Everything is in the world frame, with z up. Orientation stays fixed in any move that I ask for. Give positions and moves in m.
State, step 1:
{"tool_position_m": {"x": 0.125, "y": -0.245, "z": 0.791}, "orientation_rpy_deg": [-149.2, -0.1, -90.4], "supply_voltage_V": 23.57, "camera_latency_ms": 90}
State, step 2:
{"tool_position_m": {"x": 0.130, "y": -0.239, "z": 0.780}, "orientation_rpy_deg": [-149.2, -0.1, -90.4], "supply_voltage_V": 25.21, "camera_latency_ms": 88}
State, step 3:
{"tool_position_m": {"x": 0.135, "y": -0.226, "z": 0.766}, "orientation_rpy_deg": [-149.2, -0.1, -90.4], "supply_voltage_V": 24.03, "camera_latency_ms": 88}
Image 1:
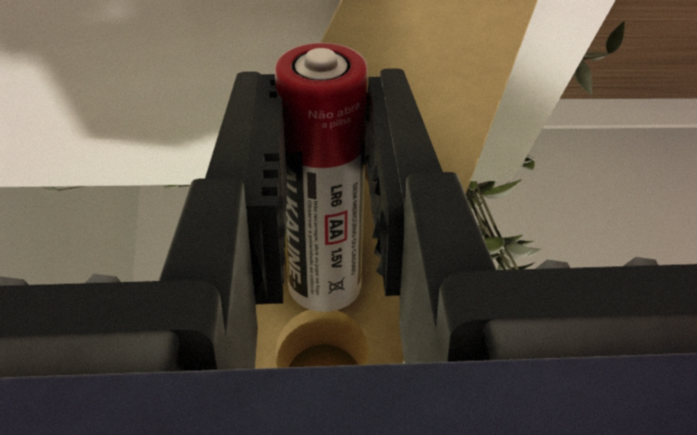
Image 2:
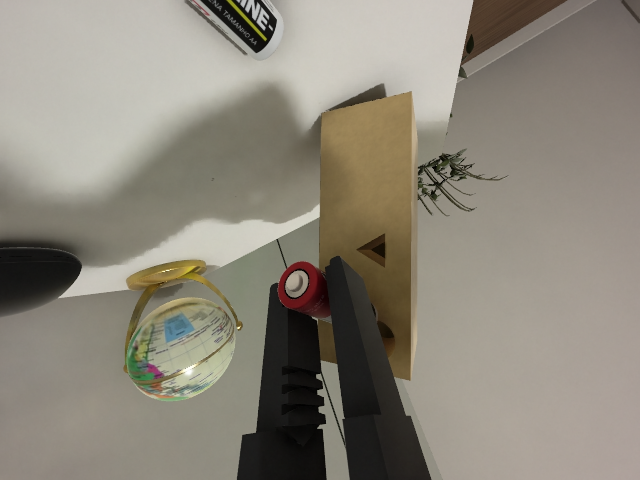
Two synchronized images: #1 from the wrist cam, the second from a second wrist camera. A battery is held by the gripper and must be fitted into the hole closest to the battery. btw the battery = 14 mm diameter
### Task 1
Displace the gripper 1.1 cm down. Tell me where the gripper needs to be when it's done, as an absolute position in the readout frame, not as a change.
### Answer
{"x": 0.135, "y": -0.226, "z": 0.755}
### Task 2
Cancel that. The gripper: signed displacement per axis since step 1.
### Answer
{"x": 0.010, "y": 0.019, "z": -0.025}
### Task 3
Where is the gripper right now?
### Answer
{"x": 0.135, "y": -0.226, "z": 0.766}
